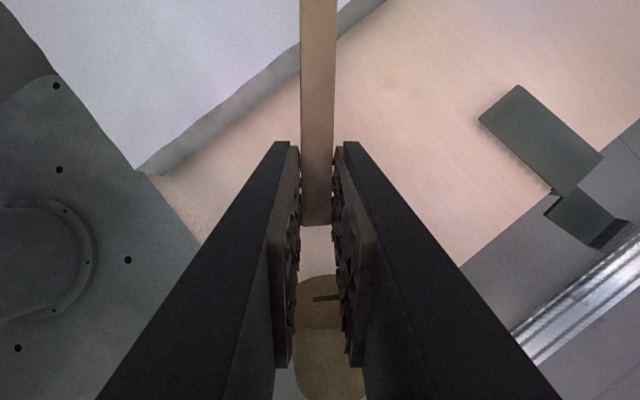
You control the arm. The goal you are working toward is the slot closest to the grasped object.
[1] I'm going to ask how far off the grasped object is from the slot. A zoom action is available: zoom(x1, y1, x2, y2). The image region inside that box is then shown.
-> zoom(210, 130, 450, 370)
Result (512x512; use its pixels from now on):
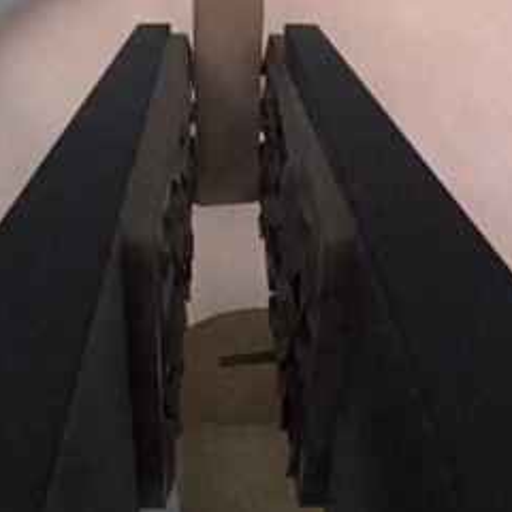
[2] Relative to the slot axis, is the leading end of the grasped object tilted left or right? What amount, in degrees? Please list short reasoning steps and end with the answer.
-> Leading end at (226, 204)
20 mm back along its center line: (228, 55)
If it were straight, that would be at (207, 55)
The difference has a component of 20.2 px right
At about 8.18 px/mm, that's 20.2 / 8.18 = 2.5 mm
Its tail end leans asin(2.5 / 20) = 7° that way, so its leading end points left
So: 7° left
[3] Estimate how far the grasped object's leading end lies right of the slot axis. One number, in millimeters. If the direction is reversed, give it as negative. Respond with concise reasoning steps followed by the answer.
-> Leading end at (226, 204), slot at (248, 359)
Gap along the axis ≈ 24.2 mm
Pushed straight in, it lands at (246, 357)
Its miss has a component of 1.6 px left
Scale that way ≈ 6.93 px/mm
Offset = 1.6 / 6.93 = 0.2 mm
So: -0.2
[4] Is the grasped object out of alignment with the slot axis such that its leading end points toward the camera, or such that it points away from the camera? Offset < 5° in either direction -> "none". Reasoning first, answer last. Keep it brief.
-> If it were straight, the grasped object would be seen about 67° from end-on
It's seen about 65° from end-on
Its tail end leans 67 - 65 = 2° toward the camera, so its leading end points away from the camera
So: none
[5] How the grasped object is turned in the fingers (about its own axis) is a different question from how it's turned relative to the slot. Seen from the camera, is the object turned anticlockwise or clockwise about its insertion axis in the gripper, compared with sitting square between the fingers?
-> Anticlockwise
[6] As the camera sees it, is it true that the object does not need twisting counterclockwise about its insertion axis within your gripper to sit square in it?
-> Yes
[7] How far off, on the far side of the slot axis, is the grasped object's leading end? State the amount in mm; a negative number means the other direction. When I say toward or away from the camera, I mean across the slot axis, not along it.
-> +0.5
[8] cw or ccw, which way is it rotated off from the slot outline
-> ccw
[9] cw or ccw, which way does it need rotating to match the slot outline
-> cw
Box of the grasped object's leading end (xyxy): [195, 199, 257, 209]
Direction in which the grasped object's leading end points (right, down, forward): [-0.01, 0.94, 0.35]
